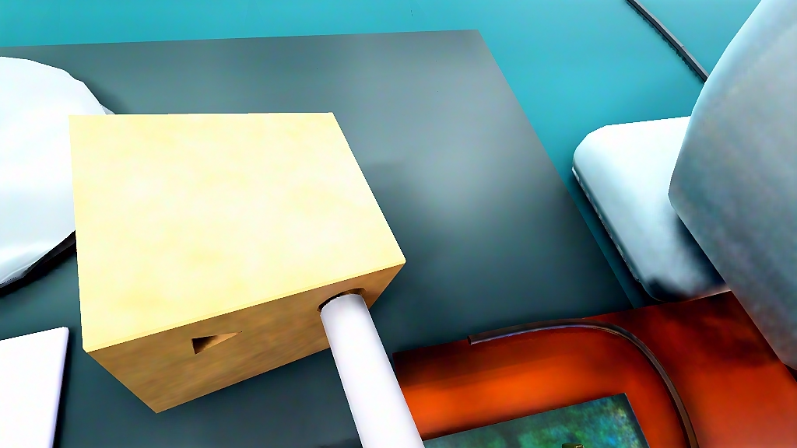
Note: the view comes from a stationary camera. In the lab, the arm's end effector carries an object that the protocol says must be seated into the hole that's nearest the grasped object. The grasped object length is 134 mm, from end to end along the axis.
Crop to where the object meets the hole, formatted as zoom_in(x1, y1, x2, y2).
zoom_in(240, 188, 500, 448)
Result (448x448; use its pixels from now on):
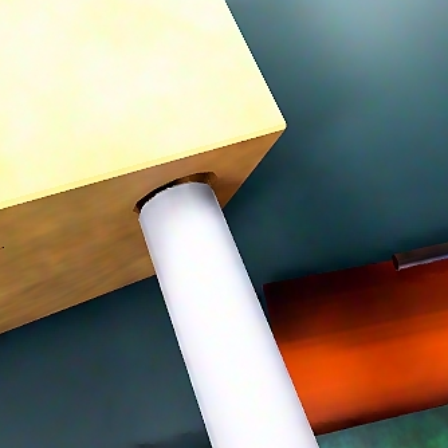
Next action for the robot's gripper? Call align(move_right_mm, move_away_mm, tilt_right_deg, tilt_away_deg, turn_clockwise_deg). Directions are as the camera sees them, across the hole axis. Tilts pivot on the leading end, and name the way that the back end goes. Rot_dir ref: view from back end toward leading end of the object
align(0.4, 0.5, 1, 9, 0)
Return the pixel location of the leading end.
(175, 200)
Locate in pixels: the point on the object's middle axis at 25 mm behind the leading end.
(250, 404)
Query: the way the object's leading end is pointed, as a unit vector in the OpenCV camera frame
[-0.40, -0.74, 0.54]
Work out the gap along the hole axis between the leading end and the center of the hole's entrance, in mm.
1.0 mm
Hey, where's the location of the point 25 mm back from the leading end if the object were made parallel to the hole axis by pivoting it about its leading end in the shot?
(254, 404)
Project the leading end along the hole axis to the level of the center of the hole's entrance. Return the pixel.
(172, 194)
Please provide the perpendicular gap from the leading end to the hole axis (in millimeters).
0.6 mm
